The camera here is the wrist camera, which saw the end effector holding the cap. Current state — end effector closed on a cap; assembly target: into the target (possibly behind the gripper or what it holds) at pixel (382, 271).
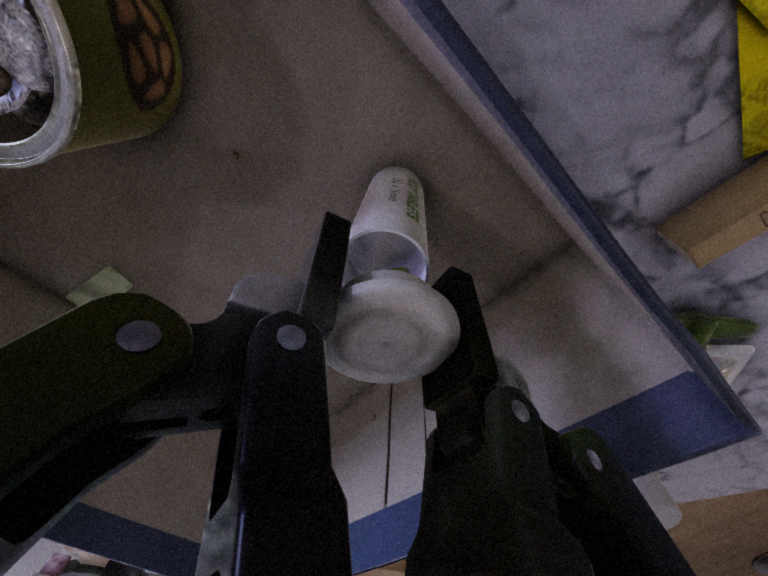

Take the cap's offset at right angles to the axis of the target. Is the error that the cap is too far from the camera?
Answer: No
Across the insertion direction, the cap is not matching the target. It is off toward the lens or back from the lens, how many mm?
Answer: Toward the lens, 1 mm.
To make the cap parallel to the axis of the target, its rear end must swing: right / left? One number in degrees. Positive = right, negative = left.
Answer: -7
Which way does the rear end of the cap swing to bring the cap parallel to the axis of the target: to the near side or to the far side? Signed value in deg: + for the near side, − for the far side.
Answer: 7
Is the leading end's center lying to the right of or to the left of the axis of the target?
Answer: Right
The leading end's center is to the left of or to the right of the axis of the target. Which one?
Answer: Right
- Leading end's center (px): (386, 311)
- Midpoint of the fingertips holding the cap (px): (387, 266)
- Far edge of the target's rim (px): (377, 306)
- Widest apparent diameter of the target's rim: 87 px
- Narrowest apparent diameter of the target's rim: 74 px
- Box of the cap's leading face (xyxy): [334, 269, 437, 344]
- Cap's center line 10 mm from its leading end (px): (387, 339)
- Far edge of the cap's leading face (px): (380, 344)
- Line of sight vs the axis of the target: 30°
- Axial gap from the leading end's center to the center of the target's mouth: 21 mm
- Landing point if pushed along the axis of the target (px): (391, 271)
